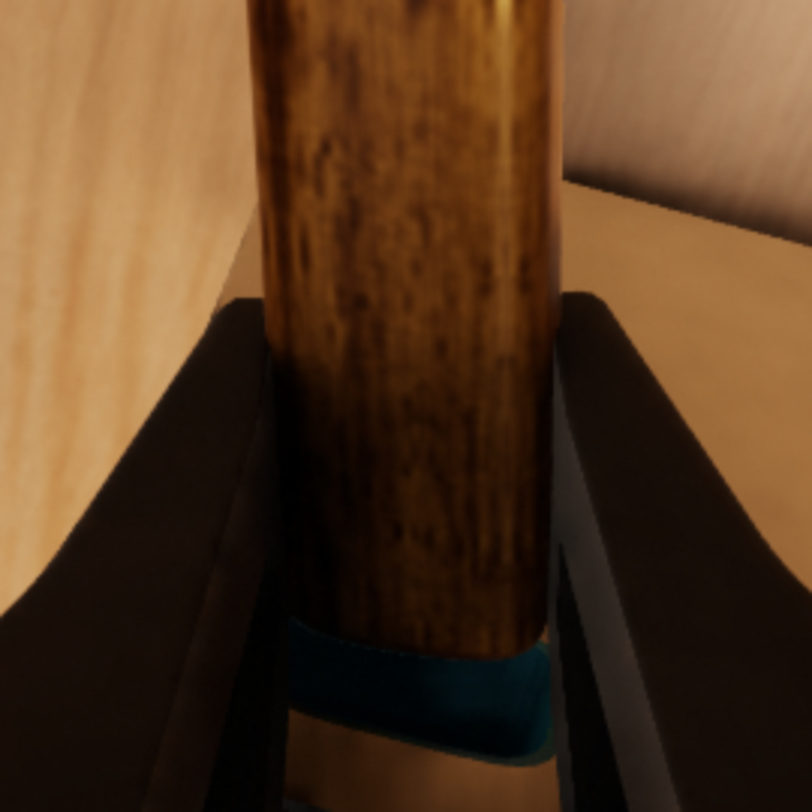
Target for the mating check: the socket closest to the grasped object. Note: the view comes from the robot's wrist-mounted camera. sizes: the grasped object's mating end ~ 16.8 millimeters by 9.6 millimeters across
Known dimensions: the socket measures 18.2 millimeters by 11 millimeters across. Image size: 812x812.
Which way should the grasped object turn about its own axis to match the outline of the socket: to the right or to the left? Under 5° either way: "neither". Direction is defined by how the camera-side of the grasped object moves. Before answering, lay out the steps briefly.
Across its leading end, its midline runs from [313, 606] to [531, 636]
Matched to the socket, that would run from [312, 610] to [532, 631]
So it's rolled about 3° to the left
So: neither

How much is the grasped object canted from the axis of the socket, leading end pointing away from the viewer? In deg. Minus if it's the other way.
3

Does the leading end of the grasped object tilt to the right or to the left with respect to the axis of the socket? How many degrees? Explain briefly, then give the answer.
Leading end at [421, 621]
30 mm back along its center line: [411, 237]
If it were straight, that would be at [536, 244]
The difference has a component of 121.3 px to the left
At about 18.24 px/mm, that's 121.3 / 18.24 = 6.7 mm
Its rear end leans asin(6.7 / 30) = 13° that way, so its leading end points to the right
So: 13° right

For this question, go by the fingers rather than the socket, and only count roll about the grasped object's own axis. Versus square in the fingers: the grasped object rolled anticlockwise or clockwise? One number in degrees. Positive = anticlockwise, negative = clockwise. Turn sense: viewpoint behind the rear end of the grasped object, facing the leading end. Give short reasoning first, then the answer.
Across its leading end, its midline runs from [313, 606] to [531, 636]
Square in the fingers, that would run from [310, 623] to [533, 618]
So it's rolled about 12° clockwise
So: -12

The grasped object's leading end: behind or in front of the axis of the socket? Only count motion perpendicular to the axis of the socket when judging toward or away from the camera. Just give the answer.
Behind
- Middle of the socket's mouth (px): [414, 671]
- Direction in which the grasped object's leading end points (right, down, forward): [0.01, 0.78, 0.62]
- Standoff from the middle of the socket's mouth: 2.7 mm
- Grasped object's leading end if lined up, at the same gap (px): [423, 641]
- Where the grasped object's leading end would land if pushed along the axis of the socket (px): [413, 650]
